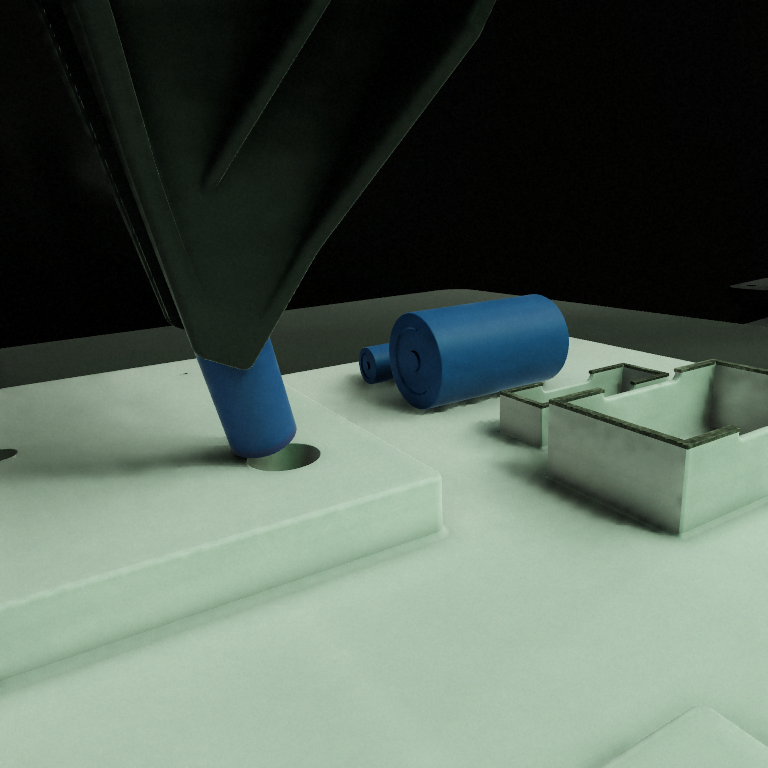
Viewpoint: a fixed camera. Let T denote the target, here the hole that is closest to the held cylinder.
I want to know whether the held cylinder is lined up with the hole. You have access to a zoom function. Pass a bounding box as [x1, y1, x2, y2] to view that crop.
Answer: [170, 320, 350, 500]
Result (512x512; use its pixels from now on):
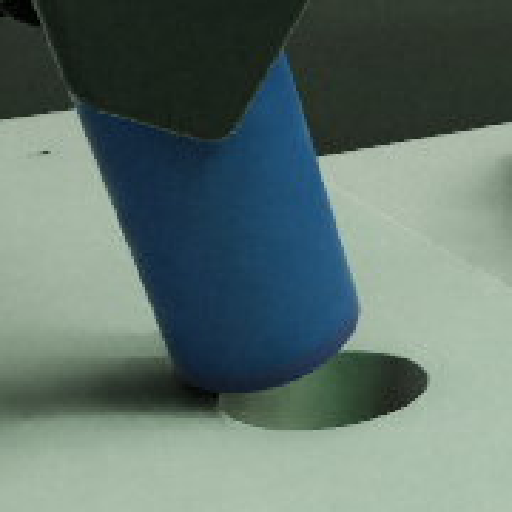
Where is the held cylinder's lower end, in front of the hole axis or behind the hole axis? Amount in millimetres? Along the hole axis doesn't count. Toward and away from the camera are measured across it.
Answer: Behind, 3.3 mm
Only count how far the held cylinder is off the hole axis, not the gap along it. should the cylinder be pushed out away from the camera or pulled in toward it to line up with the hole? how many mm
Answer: pulled in toward the camera, 3.3 mm
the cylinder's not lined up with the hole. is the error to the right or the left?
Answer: to the left
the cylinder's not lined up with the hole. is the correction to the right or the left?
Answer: to the right
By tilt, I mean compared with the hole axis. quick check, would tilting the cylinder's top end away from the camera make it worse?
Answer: no
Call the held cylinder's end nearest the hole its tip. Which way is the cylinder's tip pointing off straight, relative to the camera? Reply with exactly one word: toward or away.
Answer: away
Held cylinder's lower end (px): (267, 332)
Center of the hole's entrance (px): (323, 387)
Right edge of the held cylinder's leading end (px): (362, 308)
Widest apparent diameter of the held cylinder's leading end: 196 px
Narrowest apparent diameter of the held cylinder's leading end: 113 px
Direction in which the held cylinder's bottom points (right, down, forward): [0.16, 0.81, 0.56]
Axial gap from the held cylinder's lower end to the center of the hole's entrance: 4.0 mm
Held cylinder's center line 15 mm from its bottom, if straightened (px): (249, 157)
